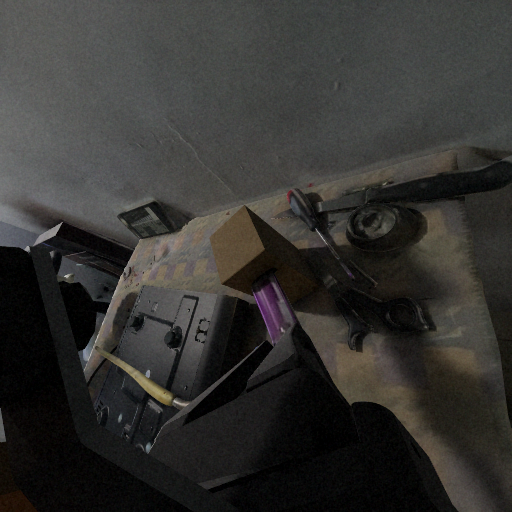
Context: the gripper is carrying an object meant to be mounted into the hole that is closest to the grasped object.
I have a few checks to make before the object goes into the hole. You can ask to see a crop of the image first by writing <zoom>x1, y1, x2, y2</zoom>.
<zoom>190, 220, 300, 330</zoom>
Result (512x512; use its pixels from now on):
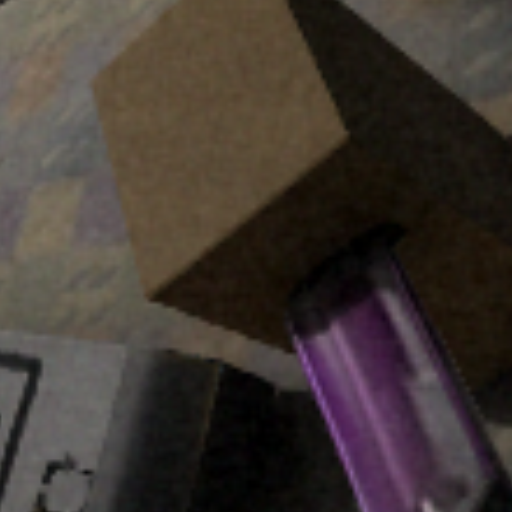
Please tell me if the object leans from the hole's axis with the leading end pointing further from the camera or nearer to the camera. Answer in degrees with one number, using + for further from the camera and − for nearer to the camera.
-5
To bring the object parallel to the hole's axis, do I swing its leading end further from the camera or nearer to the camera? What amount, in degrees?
5° further
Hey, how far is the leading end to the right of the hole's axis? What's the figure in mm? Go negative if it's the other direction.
-2
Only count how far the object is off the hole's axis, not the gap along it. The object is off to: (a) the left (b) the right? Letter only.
a
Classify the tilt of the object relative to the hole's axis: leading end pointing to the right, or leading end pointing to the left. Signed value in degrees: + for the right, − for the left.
-1
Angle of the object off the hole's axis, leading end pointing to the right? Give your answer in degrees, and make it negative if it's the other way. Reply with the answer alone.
-1
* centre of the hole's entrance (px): (343, 265)
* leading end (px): (334, 281)
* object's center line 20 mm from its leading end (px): (380, 387)
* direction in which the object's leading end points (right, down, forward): [-0.34, -0.76, 0.56]
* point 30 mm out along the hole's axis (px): (406, 419)
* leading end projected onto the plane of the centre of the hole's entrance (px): (328, 264)
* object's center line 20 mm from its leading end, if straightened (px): (375, 384)
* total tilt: 5°
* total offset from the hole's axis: 3 mm
